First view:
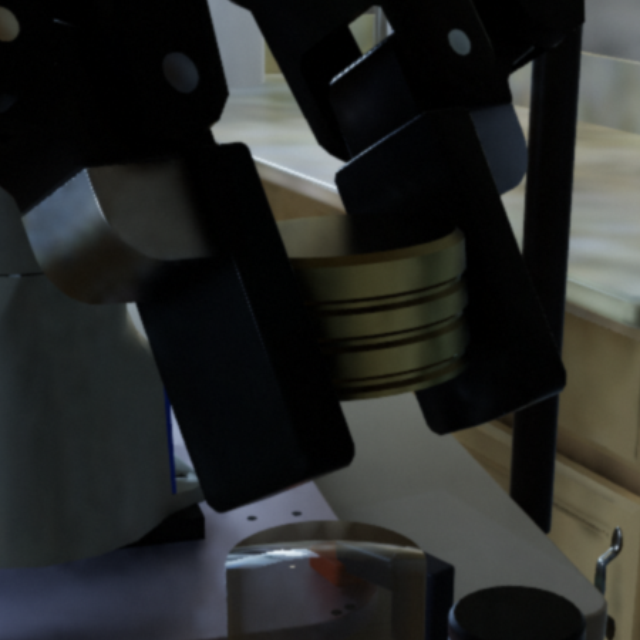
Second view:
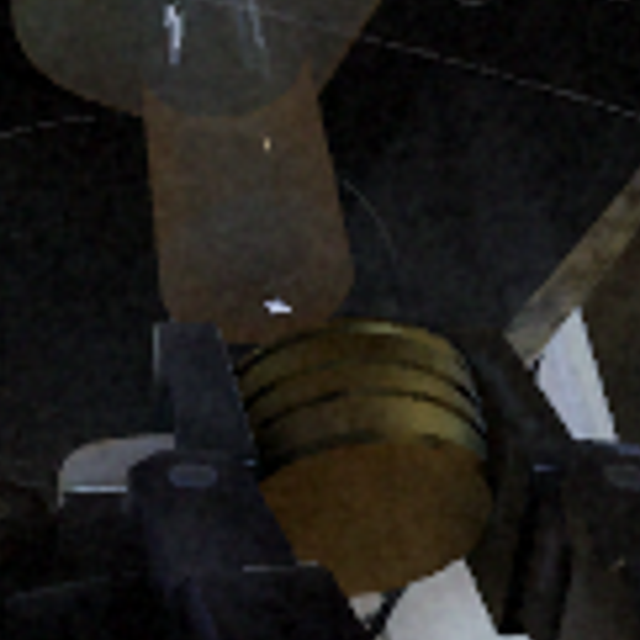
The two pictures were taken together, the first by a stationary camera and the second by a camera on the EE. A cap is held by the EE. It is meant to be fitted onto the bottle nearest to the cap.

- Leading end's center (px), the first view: x=346, y=367
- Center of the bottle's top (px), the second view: x=257, y=284
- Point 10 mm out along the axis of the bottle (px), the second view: x=266, y=346
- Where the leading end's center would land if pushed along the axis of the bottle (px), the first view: x=345, y=533
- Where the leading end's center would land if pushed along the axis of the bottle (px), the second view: x=317, y=260
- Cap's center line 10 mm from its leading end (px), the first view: x=339, y=288
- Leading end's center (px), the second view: x=343, y=408
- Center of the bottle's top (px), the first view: x=326, y=561
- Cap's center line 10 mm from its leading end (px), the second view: x=354, y=477
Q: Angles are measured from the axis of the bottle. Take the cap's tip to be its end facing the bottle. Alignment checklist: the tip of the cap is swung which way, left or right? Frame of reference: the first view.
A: right
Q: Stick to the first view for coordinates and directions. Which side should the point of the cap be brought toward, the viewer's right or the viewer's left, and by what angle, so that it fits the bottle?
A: The viewer's left, 5.0°
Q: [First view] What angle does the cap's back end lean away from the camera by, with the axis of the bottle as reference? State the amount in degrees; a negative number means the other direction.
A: +3.1
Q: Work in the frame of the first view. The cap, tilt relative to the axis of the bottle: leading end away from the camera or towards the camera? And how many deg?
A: 3.1 deg towards
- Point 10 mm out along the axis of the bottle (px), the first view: x=326, y=486
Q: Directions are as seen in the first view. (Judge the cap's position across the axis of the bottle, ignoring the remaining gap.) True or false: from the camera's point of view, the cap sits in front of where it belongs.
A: False
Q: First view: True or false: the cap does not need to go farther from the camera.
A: True
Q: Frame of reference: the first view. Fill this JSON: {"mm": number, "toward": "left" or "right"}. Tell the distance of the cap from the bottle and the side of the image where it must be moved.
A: {"mm": 2.3, "toward": "left"}
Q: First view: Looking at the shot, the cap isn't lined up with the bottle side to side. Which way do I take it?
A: Left
